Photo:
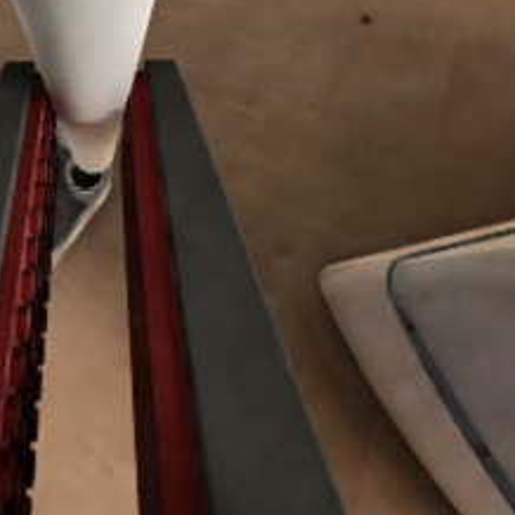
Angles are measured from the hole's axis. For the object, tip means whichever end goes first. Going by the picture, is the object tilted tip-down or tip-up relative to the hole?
tip-up

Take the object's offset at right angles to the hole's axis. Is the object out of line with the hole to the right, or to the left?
right

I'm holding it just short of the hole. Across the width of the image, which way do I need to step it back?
To the left.

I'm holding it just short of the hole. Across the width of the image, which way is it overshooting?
To the right.

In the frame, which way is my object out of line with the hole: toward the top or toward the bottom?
bottom

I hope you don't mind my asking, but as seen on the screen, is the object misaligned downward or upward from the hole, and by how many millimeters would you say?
Downward, 2 mm
